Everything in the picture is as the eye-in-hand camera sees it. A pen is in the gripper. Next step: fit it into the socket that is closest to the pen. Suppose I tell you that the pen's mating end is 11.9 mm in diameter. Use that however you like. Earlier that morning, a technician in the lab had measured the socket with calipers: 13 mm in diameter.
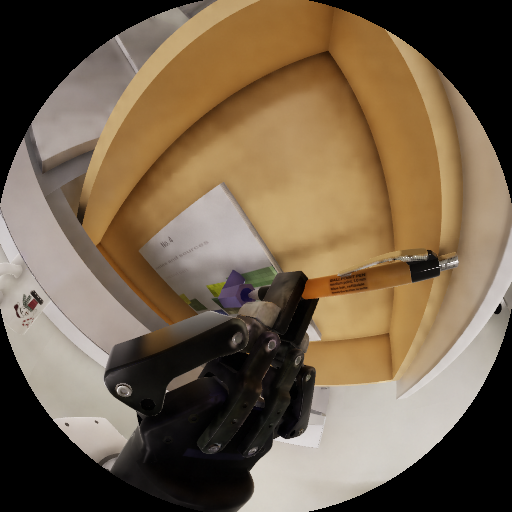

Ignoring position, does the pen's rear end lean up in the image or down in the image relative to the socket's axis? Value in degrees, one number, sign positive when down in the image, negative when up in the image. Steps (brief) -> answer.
Leading end at [249, 295]
50 mm back along its center line: [300, 290]
If it were straight, that would be at [292, 288]
The difference has a component of 3.3 px down in the image
At about 1.66 px/mm, that's 3.3 / 1.66 = 2.0 mm
Its rear end leans asin(2.0 / 50) = 2° that way, so its leading end points up in the image
=> 2

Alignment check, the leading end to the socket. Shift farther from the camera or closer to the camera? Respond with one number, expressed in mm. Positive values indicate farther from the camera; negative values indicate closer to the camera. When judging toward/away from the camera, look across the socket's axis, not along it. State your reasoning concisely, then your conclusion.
Leading end at [249, 295], socket at [247, 295]
Gap along the axis ≈ 9.1 mm
Pushed straight in, it lands at [244, 296]
Its miss has a component of 2.9 px closer to the camera
Scale that way ≈ 1.02 px/mm
Offset = 2.9 / 1.02 = 2.8 mm
=> 2.8

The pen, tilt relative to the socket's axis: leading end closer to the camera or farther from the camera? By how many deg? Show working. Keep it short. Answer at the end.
If it were straight, the pen would be seen about 31° from end-on
It's seen about 38° from end-on
Its rear end leans 38 - 31 = 7° farther from the camera, so its leading end points closer to the camera
=> 7° closer
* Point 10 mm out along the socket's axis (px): [253, 294]
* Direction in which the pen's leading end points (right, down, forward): [-0.64, 0.22, 0.74]
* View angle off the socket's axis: 30°
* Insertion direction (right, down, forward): [-0.53, 0.26, 0.81]
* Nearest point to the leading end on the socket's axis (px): [252, 294]
